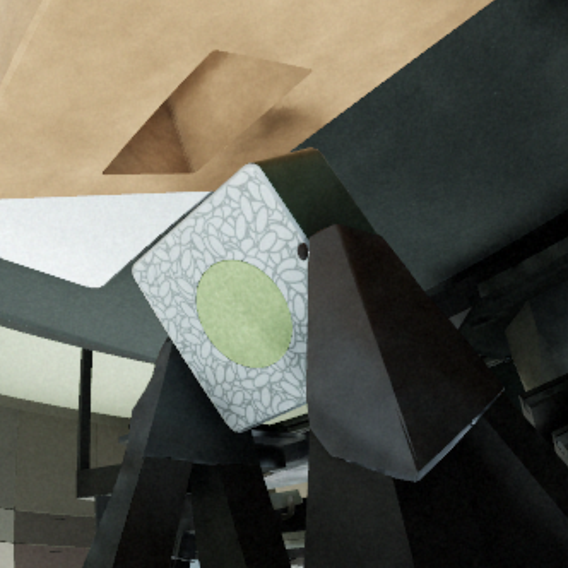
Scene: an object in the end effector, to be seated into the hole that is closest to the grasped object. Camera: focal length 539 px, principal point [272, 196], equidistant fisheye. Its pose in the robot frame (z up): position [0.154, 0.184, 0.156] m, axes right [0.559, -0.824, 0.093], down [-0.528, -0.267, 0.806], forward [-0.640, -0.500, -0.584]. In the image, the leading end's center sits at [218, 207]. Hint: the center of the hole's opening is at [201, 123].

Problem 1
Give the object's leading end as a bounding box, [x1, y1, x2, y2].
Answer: [127, 142, 316, 268]
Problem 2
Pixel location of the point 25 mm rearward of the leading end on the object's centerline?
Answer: [293, 325]
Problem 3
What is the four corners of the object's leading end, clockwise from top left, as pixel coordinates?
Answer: [127, 268], [250, 157], [316, 142], [197, 240]
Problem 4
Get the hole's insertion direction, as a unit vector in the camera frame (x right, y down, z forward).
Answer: [-0.34, -0.90, 0.29]
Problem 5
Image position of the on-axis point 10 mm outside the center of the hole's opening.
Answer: [217, 169]
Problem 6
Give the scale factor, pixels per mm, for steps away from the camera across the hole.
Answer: 2.3
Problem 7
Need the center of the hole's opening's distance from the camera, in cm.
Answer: 10.3 cm
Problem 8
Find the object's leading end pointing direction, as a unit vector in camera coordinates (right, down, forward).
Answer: [-0.54, -0.83, 0.15]
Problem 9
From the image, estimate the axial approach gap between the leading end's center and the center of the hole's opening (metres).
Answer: 0.017 m
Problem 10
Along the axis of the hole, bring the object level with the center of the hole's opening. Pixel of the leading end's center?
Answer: [191, 127]
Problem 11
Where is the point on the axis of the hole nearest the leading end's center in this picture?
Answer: [228, 203]
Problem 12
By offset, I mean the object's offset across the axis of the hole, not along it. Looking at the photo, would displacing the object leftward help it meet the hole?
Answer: No
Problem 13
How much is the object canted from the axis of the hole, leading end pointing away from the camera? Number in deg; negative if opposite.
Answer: -6.6
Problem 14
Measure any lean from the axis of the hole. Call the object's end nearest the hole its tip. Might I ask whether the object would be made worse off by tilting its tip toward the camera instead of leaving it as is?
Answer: Yes
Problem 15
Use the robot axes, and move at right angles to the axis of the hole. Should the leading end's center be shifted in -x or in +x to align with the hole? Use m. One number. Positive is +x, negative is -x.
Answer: 0.001
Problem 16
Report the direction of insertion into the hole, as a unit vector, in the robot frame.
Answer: [0.10, 0.38, -0.92]
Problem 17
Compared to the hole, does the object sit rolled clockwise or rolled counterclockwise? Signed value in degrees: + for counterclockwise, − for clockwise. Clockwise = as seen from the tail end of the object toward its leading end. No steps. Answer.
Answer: -5.7
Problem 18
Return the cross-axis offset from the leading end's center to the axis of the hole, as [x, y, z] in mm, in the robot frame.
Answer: [1.4, -1.4, -0.4]
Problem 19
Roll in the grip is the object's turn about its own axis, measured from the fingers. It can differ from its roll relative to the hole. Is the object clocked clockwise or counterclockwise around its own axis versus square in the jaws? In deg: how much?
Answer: Clockwise, 5.0 degrees
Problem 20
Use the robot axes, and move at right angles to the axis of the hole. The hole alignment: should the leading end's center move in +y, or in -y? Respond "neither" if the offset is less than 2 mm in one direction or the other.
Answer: neither
